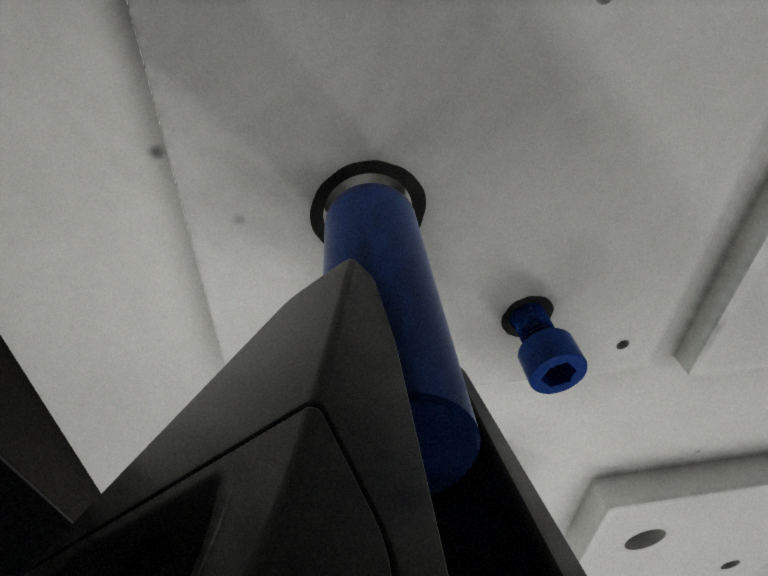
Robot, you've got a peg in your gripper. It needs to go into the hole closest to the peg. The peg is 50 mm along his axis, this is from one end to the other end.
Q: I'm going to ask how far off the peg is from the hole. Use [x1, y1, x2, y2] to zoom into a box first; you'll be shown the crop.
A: [200, 60, 510, 370]
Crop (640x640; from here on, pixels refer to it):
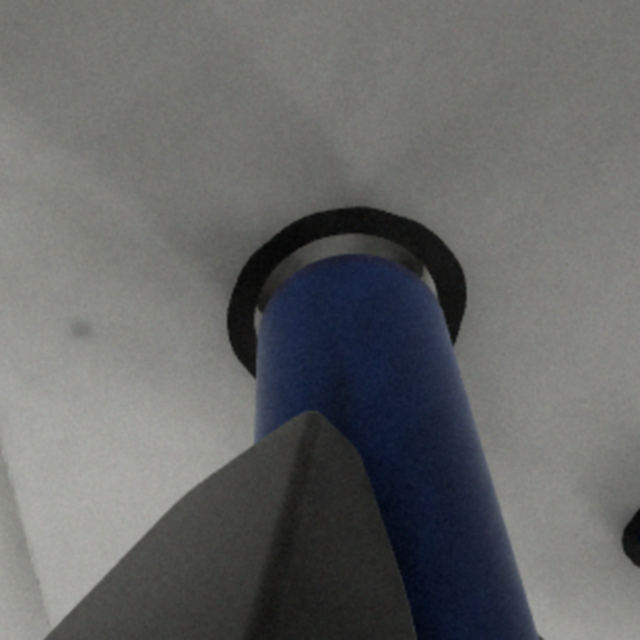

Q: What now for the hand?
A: Swing the peg's tail end 3° right and 7° away from the camera, pivoting on its leading end. Move the peg 3 mm away from the camera. Then guide it straight in.
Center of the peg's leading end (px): (352, 340)
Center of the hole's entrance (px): (347, 317)
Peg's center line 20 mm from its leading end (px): (369, 471)
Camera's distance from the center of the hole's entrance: 10.3 cm
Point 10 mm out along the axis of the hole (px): (362, 379)
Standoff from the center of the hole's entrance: 9 mm
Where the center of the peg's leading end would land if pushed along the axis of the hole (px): (339, 288)
